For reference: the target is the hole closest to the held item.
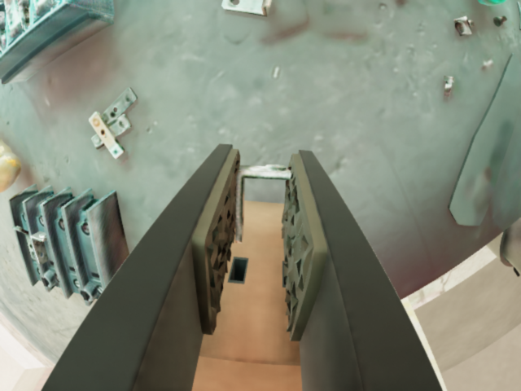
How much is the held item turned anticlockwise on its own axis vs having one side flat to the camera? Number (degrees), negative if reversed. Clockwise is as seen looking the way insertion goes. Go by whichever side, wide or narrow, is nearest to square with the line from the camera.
-4

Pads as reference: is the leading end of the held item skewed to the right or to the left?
Right

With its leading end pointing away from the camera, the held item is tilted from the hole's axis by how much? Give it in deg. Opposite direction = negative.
-8

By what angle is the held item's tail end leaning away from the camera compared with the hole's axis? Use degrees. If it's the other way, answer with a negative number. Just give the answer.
+8

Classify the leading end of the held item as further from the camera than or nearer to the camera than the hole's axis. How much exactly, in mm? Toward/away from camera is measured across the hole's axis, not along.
Nearer, 3.1 mm

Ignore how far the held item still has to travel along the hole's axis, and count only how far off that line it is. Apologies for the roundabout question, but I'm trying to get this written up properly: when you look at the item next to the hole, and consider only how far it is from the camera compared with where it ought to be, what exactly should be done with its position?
Move it farther from the camera
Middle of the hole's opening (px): [238, 269]
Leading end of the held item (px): [239, 238]
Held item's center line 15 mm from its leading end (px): [240, 191]
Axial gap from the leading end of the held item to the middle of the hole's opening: 15.1 mm
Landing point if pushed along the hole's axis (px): [238, 275]
